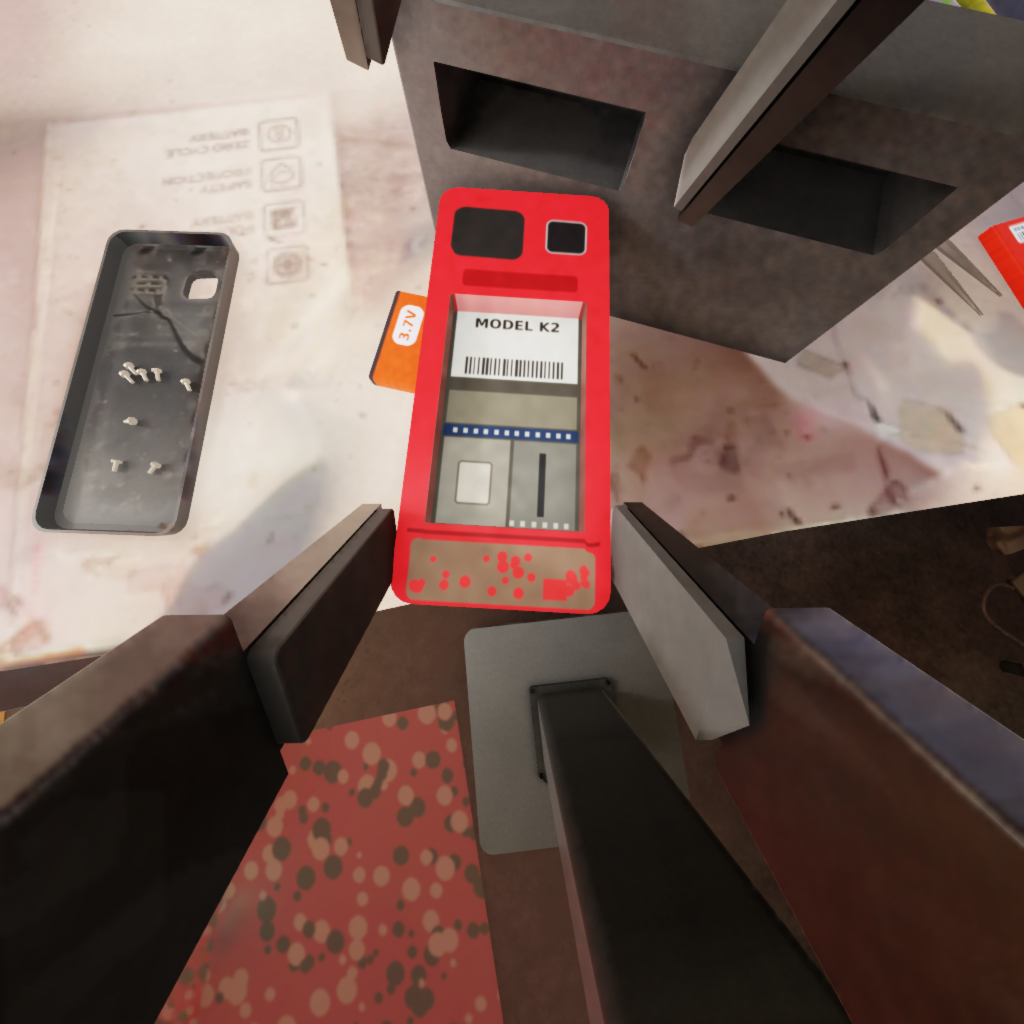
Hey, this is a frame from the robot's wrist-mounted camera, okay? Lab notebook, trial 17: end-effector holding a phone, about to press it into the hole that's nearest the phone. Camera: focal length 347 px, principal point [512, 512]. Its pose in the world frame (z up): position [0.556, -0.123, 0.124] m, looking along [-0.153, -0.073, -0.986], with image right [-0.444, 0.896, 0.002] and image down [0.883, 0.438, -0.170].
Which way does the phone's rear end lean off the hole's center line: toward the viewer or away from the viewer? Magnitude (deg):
7.1 degrees toward
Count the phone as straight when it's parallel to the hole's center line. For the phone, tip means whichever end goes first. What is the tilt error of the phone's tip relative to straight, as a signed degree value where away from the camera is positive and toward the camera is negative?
+7.1°
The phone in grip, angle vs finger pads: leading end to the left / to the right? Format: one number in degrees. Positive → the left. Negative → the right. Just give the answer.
-3.9
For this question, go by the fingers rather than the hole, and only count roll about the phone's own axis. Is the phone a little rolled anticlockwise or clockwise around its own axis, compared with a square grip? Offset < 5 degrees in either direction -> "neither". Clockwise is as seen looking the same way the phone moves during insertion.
neither
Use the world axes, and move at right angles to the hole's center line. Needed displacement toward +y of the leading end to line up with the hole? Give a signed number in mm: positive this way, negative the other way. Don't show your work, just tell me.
0.5
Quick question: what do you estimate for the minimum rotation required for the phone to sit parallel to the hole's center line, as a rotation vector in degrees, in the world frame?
[0, 3, -14]
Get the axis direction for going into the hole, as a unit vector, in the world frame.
[-0.99, -0.16, 0.00]
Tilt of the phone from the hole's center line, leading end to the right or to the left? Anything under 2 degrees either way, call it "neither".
left
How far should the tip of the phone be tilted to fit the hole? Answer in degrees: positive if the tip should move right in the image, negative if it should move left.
+12.1°
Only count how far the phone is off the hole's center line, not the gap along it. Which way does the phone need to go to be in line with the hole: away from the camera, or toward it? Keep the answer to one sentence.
It needs to go toward the camera.
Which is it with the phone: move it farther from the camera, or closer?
Move it closer to the camera, 15.1 mm.
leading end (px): [524, 215]
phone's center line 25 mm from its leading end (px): [519, 284]
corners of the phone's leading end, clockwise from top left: [446, 186], [603, 196], [592, 240], [453, 231]
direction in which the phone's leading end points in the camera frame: [0.06, -0.97, 0.22]
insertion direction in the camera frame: [0.29, -0.94, 0.16]
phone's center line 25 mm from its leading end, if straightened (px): [499, 285]
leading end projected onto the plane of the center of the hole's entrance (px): [530, 197]
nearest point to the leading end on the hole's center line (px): [528, 152]
